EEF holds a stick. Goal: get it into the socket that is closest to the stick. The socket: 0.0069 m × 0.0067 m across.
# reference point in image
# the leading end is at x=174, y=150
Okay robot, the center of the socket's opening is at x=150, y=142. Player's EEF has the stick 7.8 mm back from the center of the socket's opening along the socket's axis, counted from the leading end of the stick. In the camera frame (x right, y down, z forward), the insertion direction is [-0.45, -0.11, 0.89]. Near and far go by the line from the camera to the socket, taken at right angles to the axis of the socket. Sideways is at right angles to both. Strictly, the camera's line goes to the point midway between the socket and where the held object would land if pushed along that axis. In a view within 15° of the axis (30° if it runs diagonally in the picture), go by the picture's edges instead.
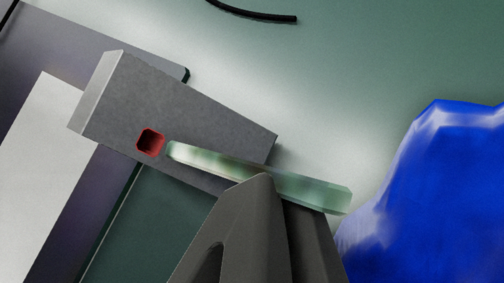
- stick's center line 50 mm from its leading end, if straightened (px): x=255, y=180
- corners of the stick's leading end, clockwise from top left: x=168, y=139, x=185, y=143, x=180, y=160, x=163, y=156
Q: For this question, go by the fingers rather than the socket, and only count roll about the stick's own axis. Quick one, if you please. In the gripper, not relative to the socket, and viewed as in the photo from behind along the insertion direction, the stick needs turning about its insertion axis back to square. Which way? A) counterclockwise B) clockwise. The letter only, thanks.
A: B
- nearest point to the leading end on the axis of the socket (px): x=158, y=145
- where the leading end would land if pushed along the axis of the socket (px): x=166, y=146
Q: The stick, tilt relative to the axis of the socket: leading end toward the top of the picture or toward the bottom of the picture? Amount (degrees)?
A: down, 1 degree
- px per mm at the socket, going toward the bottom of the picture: 3.4
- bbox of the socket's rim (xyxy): [137, 129, 163, 155]
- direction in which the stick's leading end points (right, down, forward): [-0.46, -0.09, 0.88]
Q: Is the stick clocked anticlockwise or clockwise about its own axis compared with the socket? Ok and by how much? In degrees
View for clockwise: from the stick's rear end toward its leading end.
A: anticlockwise, 11 degrees
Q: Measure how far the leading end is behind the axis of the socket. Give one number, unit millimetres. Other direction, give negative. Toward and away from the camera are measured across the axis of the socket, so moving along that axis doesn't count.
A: 5
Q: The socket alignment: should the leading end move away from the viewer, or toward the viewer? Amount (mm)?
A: toward, 5 mm
